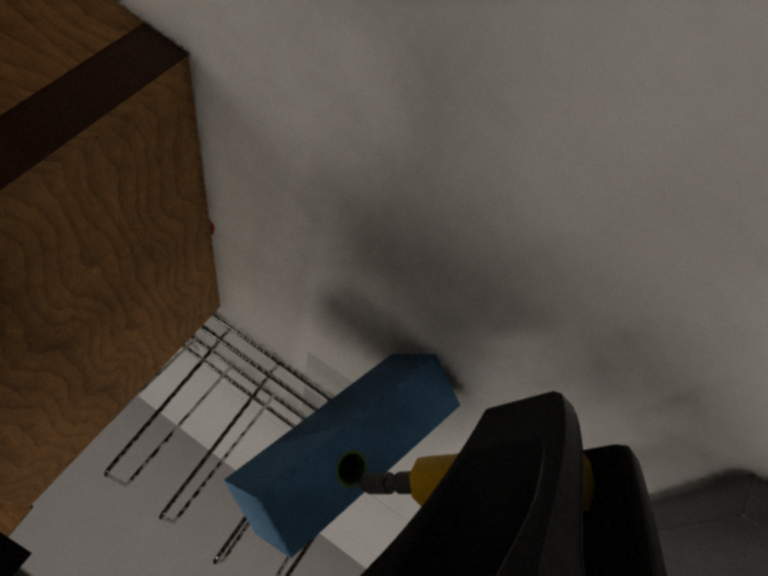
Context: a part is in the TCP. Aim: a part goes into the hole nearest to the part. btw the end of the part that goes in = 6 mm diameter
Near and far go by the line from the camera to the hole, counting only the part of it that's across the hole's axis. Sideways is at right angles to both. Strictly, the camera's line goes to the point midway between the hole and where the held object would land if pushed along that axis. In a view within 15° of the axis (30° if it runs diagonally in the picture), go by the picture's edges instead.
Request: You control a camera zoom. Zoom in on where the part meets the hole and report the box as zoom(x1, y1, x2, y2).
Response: zoom(270, 376, 470, 576)
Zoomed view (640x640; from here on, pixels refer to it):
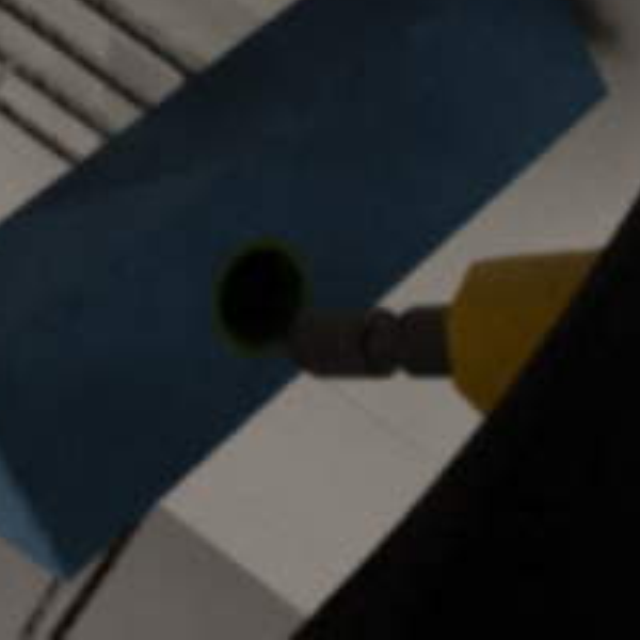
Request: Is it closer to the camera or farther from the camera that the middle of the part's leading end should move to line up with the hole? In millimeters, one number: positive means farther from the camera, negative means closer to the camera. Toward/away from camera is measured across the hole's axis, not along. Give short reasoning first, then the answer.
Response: Leading end at [290, 345], hole at [261, 297]
Gap along the axis ≈ 15.9 mm
Pushed straight in, it lands at [207, 316]
Its miss has a component of 45.9 px closer to the camera
Scale that way ≈ 8.27 px/mm
Offset = 45.9 / 8.27 = 5.6 mm
Answer: 5.6
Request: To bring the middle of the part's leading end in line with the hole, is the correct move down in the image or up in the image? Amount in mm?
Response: 3.4 mm up
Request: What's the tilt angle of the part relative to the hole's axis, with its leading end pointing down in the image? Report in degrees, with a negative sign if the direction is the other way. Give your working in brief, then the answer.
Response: Leading end at [290, 345]
30 mm back along its center line: [509, 339]
If it were straight, that would be at [487, 414]
The difference has a component of 78.7 px up in the image
At about 12.95 px/mm, that's 78.7 / 12.95 = 6.1 mm
Its rear end leans asin(6.1 / 30) = 12° that way, so its leading end points down in the image
Answer: 12
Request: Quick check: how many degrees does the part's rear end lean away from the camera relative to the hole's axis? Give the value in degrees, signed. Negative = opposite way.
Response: 1
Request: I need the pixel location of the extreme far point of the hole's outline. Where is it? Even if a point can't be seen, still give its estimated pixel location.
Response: [300, 310]
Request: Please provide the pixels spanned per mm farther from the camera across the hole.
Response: 8.1
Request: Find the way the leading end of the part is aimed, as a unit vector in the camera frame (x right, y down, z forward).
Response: [-0.63, 0.27, 0.73]
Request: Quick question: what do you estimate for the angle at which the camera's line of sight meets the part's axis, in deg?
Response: 37
